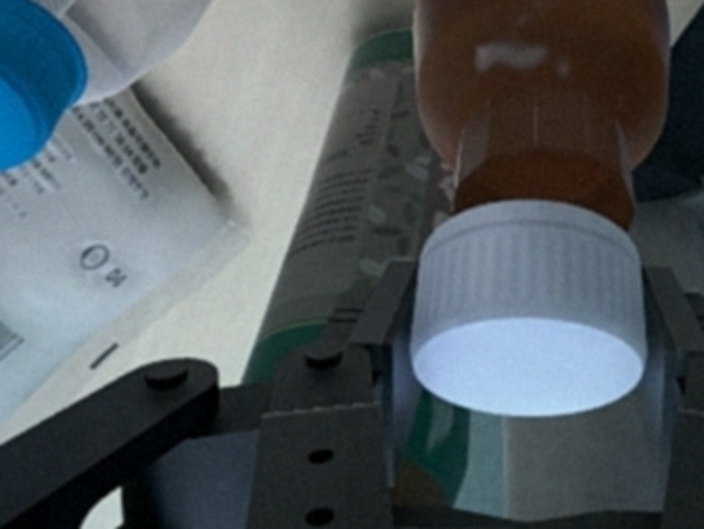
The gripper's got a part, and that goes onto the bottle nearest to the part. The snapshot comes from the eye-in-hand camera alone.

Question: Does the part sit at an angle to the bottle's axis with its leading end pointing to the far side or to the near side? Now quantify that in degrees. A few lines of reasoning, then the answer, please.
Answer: Leading end at [530, 259]
20 mm back along its center line: [528, 367]
If it were straight, that would be at [529, 355]
The difference has a component of 12.9 px to the far side
At about 3.71 px/mm, that's 12.9 / 3.71 = 3.5 mm
Its tail end leans asin(3.5 / 20) = 10° that way, so its leading end points to the near side
Answer: Near side, 10°
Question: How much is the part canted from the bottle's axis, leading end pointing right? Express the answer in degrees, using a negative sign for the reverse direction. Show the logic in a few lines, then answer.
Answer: Leading end at [530, 259]
20 mm back along its center line: [528, 367]
If it were straight, that would be at [529, 355]
The difference has a component of 1.0 px left
At about 6.23 px/mm, that's 1.0 / 6.23 = 0.2 mm
Its tail end leans asin(0.2 / 20) = 1° that way, so its leading end points right
Answer: +1
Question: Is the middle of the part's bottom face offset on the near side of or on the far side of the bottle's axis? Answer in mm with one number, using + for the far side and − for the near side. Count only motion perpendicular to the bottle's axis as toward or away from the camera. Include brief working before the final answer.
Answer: Leading end at [530, 259], bottle at [542, 214]
Gap along the axis ≈ 5.7 mm
Pushed straight on, it lands at [530, 235]
Its miss has a component of 21.0 px to the far side
Scale that way ≈ 3.83 px/mm
Offset = 21.0 / 3.83 = 5.5 mm
Answer: +5.5
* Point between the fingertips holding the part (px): [529, 325]
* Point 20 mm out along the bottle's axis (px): [543, 304]
